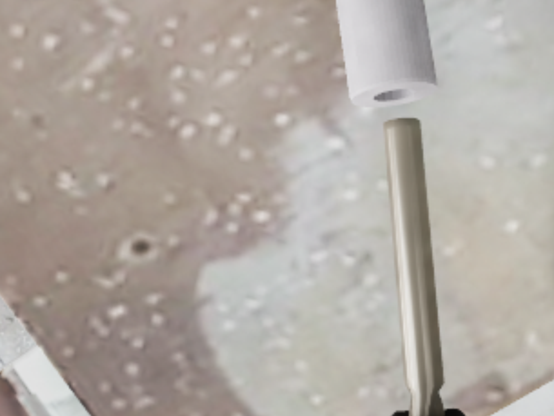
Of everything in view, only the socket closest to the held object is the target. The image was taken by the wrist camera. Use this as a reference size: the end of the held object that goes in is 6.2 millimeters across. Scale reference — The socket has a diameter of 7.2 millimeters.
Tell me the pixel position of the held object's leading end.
[401, 122]

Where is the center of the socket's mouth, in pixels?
[394, 95]

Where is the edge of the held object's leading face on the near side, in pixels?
[401, 117]

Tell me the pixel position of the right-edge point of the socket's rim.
[415, 91]

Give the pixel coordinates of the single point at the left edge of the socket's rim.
[372, 98]

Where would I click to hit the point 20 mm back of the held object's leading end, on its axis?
[412, 243]

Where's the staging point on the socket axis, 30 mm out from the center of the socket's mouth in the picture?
[420, 269]

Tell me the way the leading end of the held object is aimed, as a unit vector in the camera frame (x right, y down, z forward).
[-0.07, -0.98, 0.17]

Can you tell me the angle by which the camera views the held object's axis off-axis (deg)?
76

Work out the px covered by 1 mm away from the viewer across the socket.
1.4

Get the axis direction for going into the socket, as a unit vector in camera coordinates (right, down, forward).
[-0.14, -0.98, 0.13]

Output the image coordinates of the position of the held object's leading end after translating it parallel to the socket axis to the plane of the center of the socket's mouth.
[396, 88]

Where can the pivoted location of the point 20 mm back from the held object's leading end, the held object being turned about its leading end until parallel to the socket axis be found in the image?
[419, 243]

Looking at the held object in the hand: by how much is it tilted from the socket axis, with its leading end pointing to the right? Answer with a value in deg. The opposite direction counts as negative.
+3

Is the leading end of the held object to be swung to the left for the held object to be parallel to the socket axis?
Yes

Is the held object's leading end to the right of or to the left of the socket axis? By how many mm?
0.6 mm right

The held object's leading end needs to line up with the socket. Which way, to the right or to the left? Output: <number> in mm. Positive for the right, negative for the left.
-0.6

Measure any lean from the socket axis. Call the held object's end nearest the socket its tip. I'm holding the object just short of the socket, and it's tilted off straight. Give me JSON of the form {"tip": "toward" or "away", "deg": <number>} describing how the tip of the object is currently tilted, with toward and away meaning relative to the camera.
{"tip": "away", "deg": 2}

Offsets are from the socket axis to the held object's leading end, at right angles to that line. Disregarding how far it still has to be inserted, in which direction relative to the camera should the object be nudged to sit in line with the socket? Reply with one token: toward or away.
away

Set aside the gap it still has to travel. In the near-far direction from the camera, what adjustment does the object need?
Move it farther from the camera.
